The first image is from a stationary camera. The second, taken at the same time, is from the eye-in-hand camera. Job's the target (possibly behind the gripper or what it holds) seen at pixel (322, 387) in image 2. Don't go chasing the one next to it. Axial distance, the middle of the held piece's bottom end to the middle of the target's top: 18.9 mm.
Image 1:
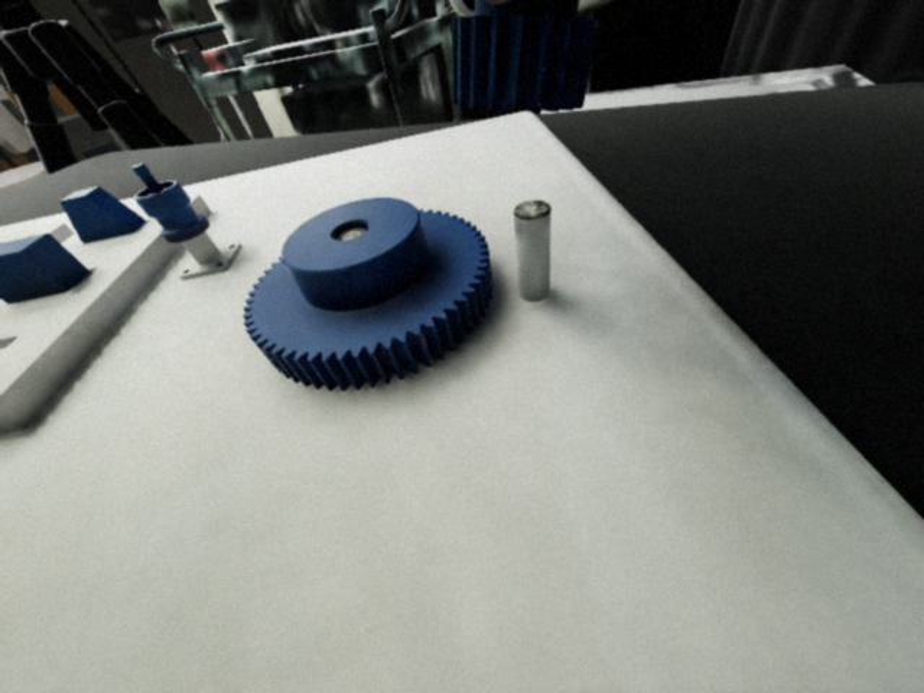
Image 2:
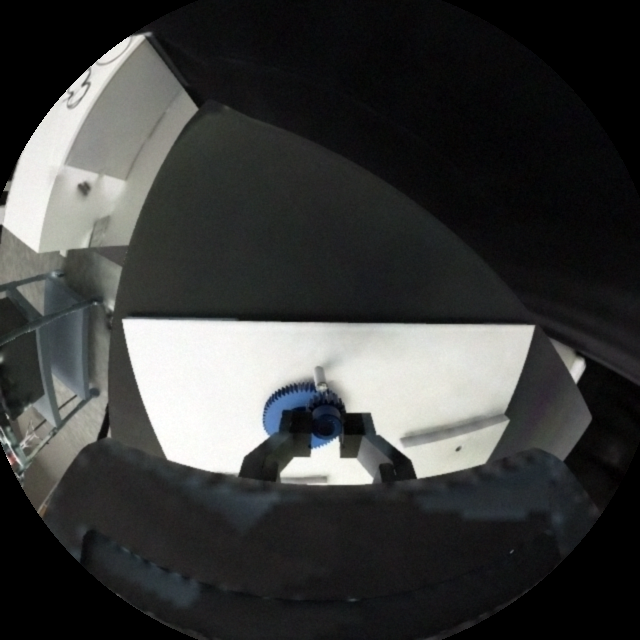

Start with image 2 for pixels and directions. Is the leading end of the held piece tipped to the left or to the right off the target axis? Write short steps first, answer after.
Leading end at (325, 408)
20 mm back along its center line: (326, 427)
If it were straight, that would be at (330, 433)
The difference has a component of 2.3 px to the left
At about 2.08 px/mm, that's 2.3 / 2.08 = 1.1 mm
Its rear end leans asin(1.1 / 20) = 3° that way, so its leading end points to the right
Answer: Right

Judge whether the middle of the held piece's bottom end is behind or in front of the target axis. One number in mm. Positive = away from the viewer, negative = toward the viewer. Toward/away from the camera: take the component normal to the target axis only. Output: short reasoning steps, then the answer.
Image 2: leading end at (325, 408), target at (322, 387)
Image 1: leading end at (516, 103), target at (532, 208)
Let g be the gap along the axis, d the offset away from image 2's camera, and s the offset to the right in image 2
s ≈ -0.5 mm
In image 2 it looks 12.1 mm out along the axis: 0.55 g + 0.83 d = 12.1
In image 1 it looks 16.8 mm out along the axis: 0.9 g - 0.19 d - 0.4 s = 16.8
Solving: g = 18.9 mm, d = 2.1 mm
Answer: 2.1

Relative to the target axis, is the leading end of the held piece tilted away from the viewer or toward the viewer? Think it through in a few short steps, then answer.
If it were straight, the held piece would be seen about 39° from end-on
It's seen about 27° from end-on
Its rear end leans 39 - 27 = 12° toward the viewer, so its leading end points away from the viewer
Answer: Away
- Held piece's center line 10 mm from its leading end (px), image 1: (524, 24)
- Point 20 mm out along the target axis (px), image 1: (528, 93)
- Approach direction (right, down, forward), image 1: [0.16, 0.68, 0.71]
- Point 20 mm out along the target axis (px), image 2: (325, 407)
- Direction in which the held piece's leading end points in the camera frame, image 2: [-0.01, -0.10, 1.00]
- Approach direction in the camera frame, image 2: [-0.10, -0.29, 0.95]
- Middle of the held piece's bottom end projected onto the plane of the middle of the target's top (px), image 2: (321, 390)
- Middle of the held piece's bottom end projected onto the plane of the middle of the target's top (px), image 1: (522, 210)
